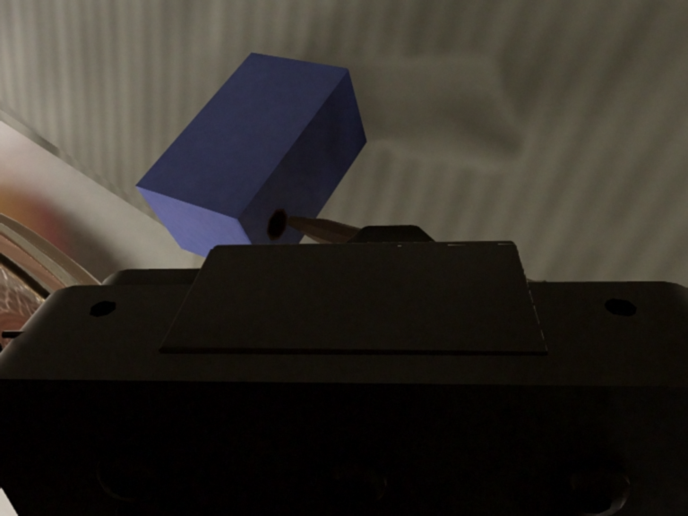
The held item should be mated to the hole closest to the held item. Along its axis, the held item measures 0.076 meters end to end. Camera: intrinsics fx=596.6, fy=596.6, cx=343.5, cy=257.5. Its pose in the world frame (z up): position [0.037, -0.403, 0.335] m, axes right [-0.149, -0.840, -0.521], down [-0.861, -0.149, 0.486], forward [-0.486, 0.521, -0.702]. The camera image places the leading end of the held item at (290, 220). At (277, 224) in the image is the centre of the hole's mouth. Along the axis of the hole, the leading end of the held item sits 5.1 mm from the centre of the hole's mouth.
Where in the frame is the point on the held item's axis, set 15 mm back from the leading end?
(330, 233)

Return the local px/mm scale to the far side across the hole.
1.8

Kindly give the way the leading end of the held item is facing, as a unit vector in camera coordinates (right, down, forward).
[-0.80, -0.27, 0.54]

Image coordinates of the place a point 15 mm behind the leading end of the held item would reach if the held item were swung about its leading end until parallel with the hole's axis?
(333, 234)

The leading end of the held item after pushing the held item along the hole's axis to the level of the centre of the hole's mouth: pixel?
(275, 216)

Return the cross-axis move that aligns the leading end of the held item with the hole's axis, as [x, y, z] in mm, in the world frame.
[-3.1, 0.5, -0.3]

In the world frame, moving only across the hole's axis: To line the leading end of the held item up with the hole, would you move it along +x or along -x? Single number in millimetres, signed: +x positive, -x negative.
-3.1

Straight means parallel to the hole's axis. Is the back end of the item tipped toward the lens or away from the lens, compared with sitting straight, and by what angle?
Toward the lens, 6°

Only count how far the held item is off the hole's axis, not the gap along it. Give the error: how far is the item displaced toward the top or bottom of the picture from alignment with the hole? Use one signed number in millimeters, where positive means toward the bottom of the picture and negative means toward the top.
-2.3 mm

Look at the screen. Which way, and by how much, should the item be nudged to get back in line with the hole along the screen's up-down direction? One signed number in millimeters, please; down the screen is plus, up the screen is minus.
+2.3 mm

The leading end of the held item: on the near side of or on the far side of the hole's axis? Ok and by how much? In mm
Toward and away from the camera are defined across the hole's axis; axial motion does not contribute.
Near side, 2.1 mm

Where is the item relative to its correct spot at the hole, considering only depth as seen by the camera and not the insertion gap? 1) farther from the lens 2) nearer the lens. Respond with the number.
2

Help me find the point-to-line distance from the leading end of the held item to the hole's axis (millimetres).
3.1 mm
